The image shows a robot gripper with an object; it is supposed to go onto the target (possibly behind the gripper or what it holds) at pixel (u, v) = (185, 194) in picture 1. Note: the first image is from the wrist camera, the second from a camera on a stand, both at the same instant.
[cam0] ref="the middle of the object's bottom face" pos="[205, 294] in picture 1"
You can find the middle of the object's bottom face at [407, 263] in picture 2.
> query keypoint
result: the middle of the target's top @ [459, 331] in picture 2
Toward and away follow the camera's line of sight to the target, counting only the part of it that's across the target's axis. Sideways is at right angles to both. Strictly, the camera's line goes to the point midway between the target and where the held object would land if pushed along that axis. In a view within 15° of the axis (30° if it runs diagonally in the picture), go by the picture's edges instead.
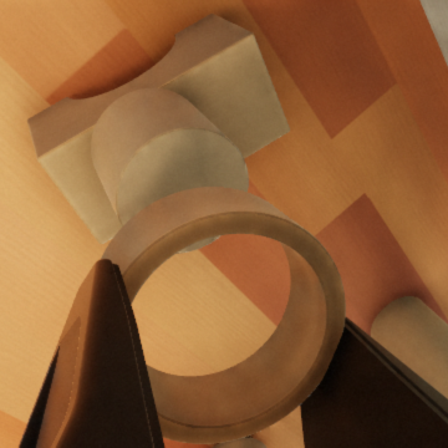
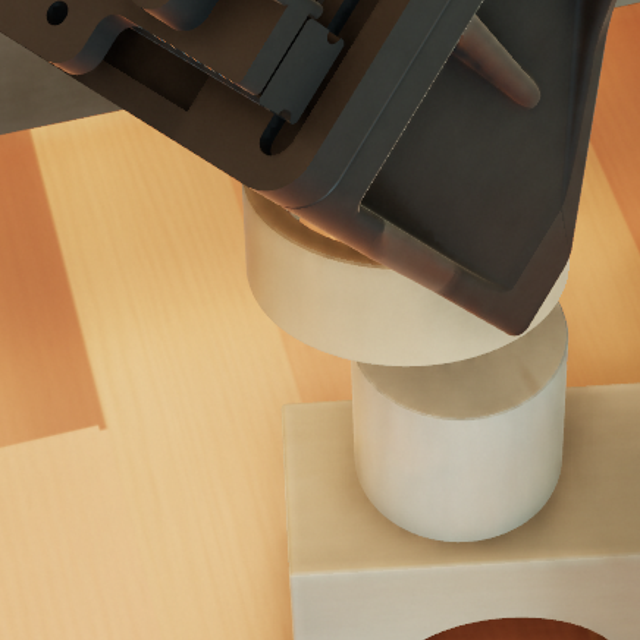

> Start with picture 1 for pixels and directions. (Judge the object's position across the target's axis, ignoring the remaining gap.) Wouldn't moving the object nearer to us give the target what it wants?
Yes
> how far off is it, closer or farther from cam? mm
farther, 6 mm
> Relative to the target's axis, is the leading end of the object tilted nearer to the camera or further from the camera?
Further
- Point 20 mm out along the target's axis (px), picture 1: [220, 243]
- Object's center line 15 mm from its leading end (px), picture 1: [230, 335]
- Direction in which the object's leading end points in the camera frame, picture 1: [-0.29, -0.30, 0.91]
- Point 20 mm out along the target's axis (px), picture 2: [459, 233]
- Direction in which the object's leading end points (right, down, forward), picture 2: [0.02, 0.82, 0.57]
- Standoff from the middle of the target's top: 22 mm
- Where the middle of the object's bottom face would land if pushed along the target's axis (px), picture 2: [409, 372]
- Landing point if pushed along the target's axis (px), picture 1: [169, 234]
